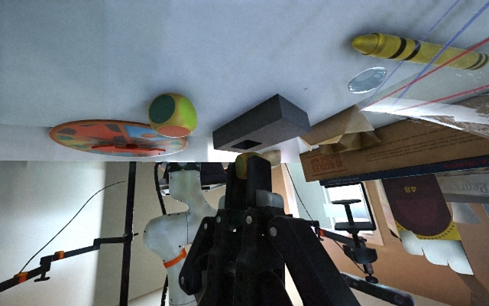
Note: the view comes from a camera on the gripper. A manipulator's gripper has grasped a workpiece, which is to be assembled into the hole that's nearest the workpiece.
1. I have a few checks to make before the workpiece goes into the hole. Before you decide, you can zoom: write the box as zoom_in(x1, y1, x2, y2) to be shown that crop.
zoom_in(190, 100, 290, 200)
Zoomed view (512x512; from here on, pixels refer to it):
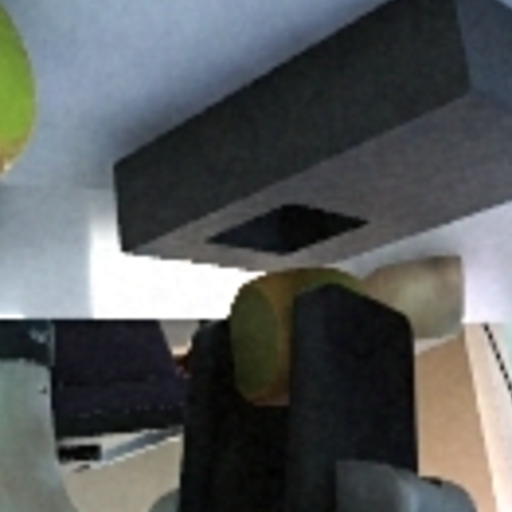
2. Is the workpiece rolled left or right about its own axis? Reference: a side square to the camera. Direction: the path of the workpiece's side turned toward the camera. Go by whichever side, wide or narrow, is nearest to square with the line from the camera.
right
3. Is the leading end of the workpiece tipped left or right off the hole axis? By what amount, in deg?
0°
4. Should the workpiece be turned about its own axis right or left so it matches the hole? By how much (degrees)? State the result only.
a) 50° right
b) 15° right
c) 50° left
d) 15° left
b
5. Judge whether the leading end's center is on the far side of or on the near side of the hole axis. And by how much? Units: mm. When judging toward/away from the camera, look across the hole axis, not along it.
Can't tell exactly from this view: somewhere between 3.0 mm to the near side and 7.0 mm to the far side. A closer look or another angle would help.
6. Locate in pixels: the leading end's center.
(294, 282)
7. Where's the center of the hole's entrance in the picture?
(287, 231)
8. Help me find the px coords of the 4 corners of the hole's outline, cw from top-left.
(200, 241), (289, 202), (373, 221), (285, 255)
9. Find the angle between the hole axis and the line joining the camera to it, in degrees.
73°
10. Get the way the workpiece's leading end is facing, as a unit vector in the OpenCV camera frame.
[-0.12, -0.96, 0.26]
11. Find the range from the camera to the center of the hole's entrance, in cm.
14.0 cm
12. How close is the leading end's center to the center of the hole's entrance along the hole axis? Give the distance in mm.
9.0 mm
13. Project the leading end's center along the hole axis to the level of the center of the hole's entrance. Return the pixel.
(287, 231)
